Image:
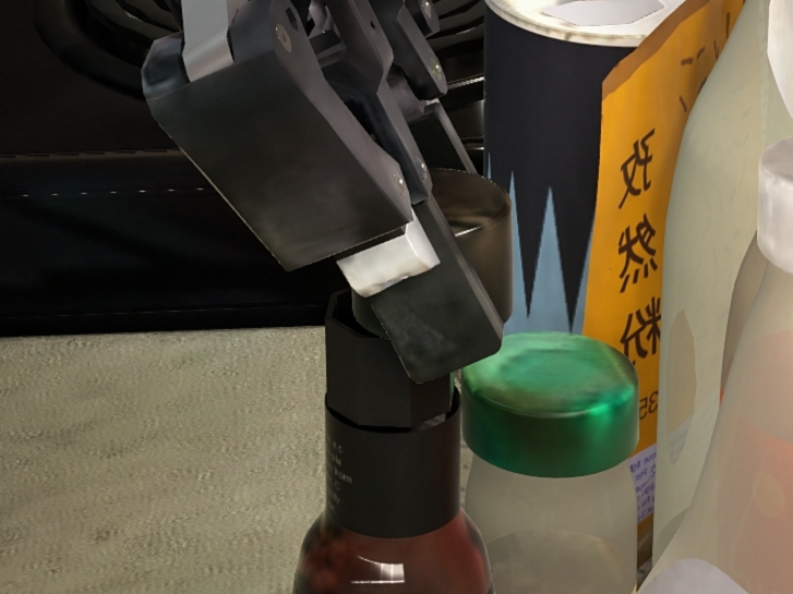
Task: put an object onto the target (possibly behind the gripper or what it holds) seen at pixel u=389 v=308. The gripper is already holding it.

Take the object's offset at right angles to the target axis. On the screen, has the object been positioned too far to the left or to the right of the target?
It has been positioned too far to the right.
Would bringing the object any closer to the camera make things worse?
Yes
